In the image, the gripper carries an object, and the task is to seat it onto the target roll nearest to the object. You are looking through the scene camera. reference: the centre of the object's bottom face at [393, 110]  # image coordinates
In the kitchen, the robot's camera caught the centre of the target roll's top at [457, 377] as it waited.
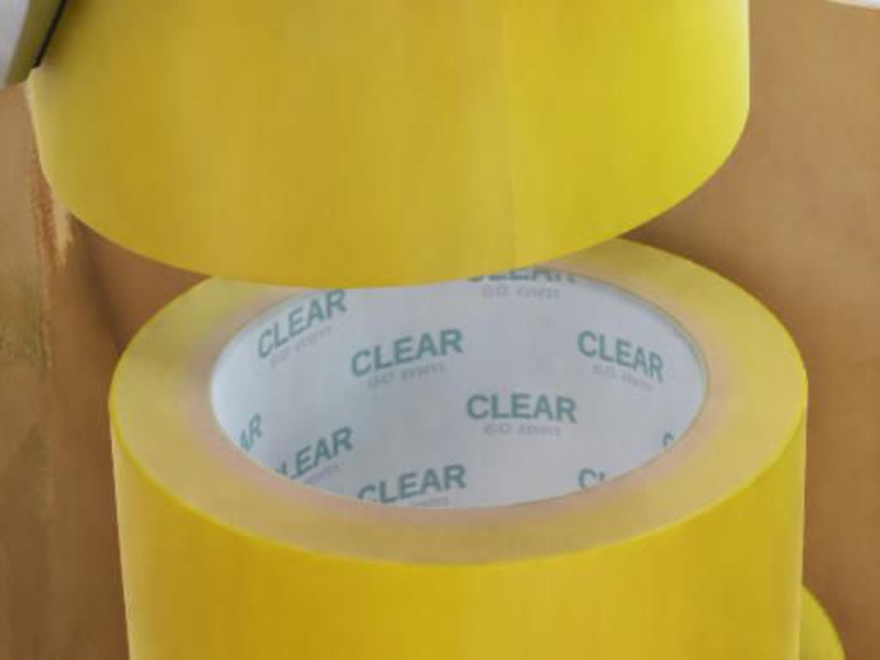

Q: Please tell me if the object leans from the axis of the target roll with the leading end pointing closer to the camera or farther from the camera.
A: farther
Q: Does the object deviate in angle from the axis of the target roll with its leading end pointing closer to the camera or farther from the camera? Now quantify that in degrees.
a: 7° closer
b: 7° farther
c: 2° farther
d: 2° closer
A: c
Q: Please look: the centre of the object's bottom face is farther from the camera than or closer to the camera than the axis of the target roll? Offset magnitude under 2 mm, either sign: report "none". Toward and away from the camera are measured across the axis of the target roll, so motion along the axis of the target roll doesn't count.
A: farther
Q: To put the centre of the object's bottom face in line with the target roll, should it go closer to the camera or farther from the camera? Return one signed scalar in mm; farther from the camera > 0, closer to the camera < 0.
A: -3.6
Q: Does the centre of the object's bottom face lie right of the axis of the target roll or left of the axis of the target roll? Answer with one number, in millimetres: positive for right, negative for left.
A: -9.5
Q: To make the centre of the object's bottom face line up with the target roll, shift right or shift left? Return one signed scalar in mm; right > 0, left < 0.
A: 9.5
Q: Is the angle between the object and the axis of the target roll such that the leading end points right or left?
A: right
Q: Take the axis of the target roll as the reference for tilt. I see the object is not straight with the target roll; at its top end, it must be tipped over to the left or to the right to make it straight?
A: It must be tipped to the right.
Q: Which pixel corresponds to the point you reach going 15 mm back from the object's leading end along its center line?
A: [386, 28]
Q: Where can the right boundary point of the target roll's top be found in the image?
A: [806, 367]
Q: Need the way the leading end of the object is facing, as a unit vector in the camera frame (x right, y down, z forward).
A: [0.07, 0.85, 0.51]
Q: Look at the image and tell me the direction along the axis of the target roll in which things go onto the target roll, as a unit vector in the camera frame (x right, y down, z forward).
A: [0.02, 0.88, 0.48]
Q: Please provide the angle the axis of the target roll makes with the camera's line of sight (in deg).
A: 60°
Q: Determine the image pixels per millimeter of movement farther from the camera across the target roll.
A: 2.9
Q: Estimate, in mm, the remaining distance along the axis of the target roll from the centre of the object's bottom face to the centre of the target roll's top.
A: 48.9 mm
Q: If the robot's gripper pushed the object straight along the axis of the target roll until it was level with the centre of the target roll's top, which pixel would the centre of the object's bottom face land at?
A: [401, 368]
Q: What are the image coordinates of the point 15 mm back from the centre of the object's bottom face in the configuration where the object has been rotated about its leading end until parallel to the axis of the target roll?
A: [390, 26]
